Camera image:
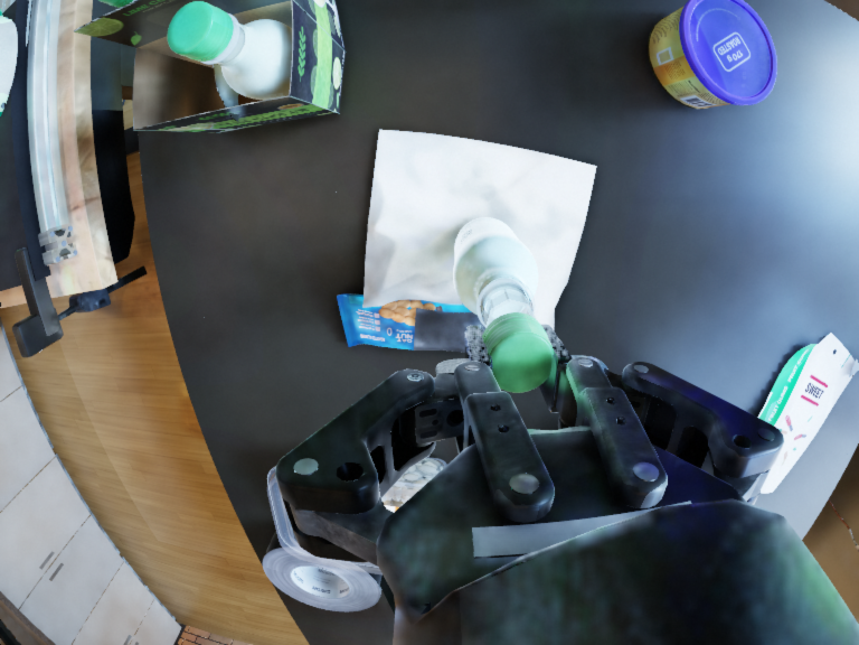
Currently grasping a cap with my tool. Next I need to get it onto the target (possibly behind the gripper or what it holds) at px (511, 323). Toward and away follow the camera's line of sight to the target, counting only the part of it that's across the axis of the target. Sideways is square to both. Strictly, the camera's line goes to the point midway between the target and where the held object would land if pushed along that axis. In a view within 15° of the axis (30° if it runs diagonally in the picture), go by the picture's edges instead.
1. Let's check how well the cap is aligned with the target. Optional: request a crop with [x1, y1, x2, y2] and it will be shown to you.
[460, 260, 580, 380]
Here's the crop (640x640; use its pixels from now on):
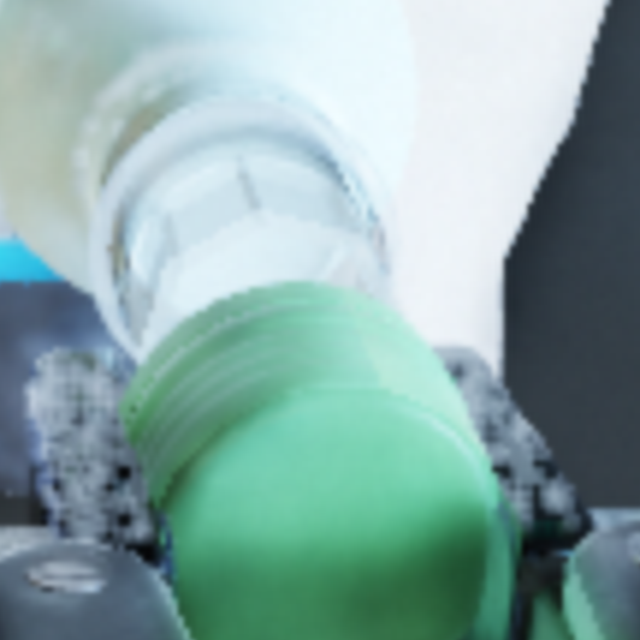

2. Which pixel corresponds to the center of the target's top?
(273, 340)

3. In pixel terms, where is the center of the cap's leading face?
(284, 443)

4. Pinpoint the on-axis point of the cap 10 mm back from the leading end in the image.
(309, 508)

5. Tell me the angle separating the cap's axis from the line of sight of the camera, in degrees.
29

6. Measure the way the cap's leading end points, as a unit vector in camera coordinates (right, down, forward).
[0.01, -0.40, 0.92]

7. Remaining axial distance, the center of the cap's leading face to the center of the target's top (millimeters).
6 mm

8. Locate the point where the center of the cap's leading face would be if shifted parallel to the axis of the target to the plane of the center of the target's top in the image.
(274, 409)

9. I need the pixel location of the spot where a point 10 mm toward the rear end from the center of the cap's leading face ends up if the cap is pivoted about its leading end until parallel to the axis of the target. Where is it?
(302, 504)

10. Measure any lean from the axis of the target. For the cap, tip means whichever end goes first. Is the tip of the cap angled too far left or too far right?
Too far left

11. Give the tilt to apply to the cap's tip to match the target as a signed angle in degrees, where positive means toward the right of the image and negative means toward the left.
+2°

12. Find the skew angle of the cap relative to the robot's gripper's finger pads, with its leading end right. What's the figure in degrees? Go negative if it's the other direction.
0

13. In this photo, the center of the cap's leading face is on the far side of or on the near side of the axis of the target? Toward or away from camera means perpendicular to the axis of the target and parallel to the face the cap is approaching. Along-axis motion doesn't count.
Far side

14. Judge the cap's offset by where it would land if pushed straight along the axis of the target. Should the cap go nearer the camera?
Yes

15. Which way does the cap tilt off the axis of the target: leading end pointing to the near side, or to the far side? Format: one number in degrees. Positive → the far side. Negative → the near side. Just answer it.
-3

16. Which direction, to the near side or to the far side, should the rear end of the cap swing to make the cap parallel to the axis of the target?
Near side
